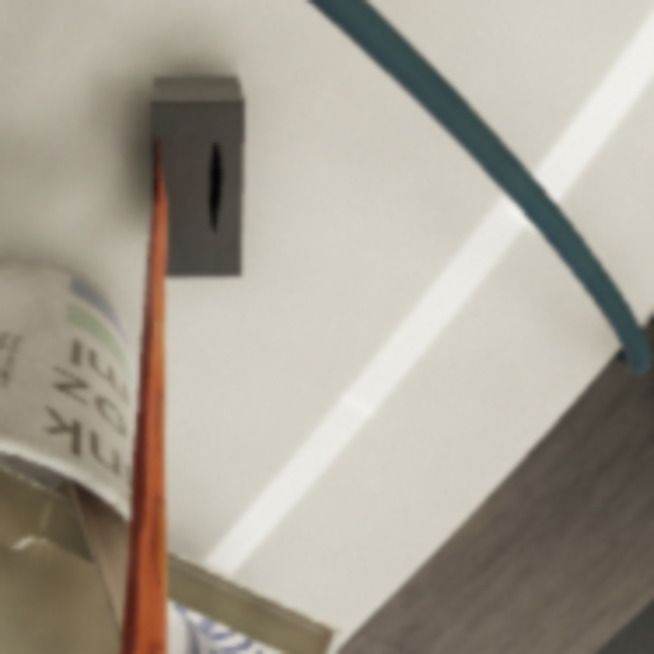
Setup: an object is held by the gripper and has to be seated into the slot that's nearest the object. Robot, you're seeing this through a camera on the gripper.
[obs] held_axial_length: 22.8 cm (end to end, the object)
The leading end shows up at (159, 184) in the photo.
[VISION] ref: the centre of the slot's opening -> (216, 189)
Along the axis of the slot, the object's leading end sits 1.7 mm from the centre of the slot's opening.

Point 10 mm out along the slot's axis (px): (217, 203)
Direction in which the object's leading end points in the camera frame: [-0.02, -0.42, 0.91]
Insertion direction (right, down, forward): [-0.02, -0.45, 0.89]
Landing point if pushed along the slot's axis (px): (159, 181)
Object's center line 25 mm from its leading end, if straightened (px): (159, 220)

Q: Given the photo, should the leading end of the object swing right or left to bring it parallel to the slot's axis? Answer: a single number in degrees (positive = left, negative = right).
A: 0.0

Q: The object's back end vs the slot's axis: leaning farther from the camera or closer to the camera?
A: Closer

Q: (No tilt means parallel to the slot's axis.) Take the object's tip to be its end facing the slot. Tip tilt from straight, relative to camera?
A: 1.7° away from the camera.

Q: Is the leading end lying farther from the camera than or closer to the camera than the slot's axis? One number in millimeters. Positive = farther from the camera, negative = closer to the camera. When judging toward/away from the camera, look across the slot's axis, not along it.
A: -3.1

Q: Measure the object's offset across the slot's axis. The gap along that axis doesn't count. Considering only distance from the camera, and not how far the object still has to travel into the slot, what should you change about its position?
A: Move it farther from the camera
